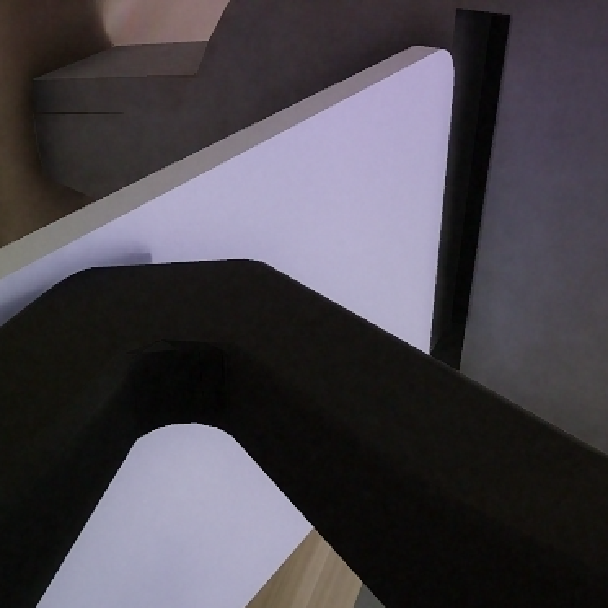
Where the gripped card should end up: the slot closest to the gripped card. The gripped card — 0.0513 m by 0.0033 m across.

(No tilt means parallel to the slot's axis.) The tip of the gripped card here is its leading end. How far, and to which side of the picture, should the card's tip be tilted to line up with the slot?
7° to the left
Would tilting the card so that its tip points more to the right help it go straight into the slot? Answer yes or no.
no
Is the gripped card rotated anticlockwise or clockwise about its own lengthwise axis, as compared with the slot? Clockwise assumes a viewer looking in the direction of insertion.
Anticlockwise
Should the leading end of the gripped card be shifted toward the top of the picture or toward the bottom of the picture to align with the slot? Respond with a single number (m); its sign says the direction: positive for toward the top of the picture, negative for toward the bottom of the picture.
0.001
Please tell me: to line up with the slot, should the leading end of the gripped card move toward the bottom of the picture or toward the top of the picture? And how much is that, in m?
0.001 m up
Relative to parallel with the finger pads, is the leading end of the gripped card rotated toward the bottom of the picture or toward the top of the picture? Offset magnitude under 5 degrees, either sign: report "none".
none
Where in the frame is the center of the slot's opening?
(456, 219)
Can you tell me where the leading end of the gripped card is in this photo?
(427, 236)
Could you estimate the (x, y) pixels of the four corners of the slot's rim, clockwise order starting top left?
(456, 8), (510, 14), (456, 389), (414, 377)
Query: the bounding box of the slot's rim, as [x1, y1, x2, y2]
[414, 8, 510, 389]
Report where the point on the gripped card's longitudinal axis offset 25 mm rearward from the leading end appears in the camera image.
(332, 318)
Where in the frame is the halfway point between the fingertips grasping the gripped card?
(197, 492)
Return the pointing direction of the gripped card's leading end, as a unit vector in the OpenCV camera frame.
[0.55, -0.43, 0.72]
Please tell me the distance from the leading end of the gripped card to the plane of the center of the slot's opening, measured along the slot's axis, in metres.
0.005
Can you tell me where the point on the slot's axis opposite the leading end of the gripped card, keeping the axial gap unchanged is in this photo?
(444, 234)
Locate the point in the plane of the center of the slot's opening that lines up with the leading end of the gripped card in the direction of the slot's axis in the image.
(440, 221)
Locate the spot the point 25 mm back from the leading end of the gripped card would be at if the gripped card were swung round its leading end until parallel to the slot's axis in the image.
(355, 326)
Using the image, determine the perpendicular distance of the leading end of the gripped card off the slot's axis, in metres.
0.002
